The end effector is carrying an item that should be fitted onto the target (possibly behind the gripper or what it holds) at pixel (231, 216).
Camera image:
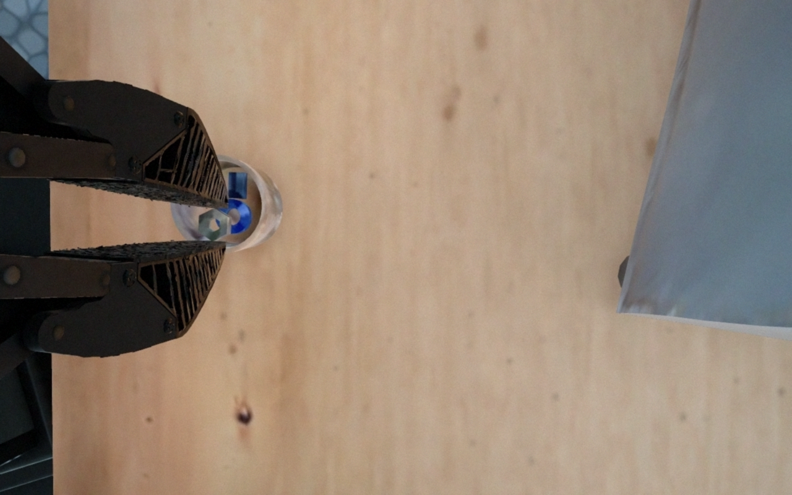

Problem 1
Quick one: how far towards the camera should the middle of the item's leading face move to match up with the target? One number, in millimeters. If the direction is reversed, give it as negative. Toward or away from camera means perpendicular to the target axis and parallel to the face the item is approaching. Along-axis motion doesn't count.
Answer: -6
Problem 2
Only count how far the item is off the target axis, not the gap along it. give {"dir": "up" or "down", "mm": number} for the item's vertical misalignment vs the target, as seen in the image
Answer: {"dir": "down", "mm": 4}
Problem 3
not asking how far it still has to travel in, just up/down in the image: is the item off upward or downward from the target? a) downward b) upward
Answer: a
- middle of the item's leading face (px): (217, 224)
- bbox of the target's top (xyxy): [215, 199, 248, 233]
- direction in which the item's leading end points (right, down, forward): [-0.02, -0.03, 1.00]
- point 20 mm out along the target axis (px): (212, 213)
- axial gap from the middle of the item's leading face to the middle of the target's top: 27 mm
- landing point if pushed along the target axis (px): (242, 227)
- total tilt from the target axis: 5°
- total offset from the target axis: 7 mm
